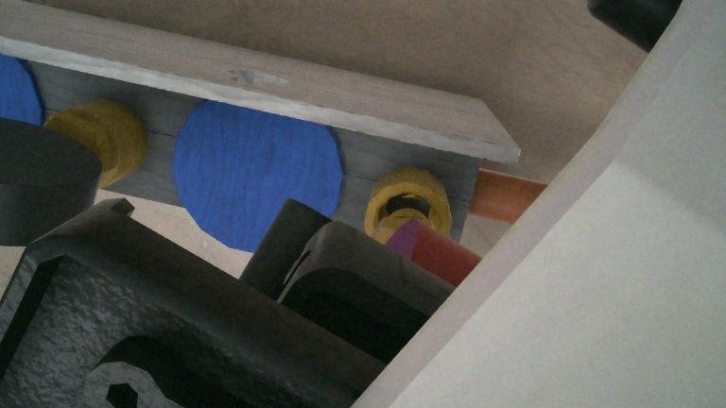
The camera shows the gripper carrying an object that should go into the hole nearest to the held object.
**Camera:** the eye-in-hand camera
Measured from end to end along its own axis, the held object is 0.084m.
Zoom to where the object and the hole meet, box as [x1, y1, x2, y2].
[340, 160, 470, 290]
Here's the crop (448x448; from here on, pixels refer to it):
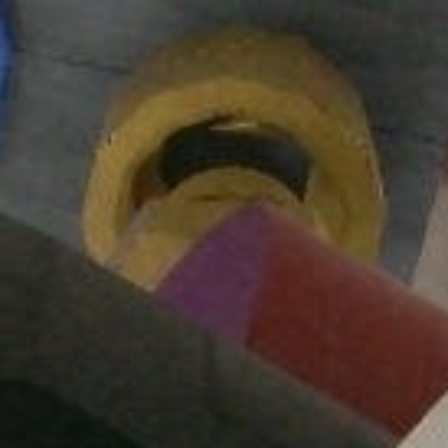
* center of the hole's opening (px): (231, 221)
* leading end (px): (232, 231)
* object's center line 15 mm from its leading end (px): (227, 297)
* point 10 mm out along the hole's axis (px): (229, 255)
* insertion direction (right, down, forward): [0.09, -0.29, 0.95]
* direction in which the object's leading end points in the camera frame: [0.10, -0.36, 0.93]
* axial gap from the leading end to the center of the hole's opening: 5 mm
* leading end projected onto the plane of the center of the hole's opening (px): (233, 216)
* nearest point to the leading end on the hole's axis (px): (230, 236)
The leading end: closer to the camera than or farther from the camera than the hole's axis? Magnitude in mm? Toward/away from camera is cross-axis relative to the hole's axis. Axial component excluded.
1 mm closer
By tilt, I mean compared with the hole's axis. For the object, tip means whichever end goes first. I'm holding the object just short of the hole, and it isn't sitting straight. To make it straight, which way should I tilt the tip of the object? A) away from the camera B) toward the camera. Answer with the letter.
A
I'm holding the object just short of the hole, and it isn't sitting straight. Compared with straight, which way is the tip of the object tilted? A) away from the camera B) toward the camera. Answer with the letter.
B
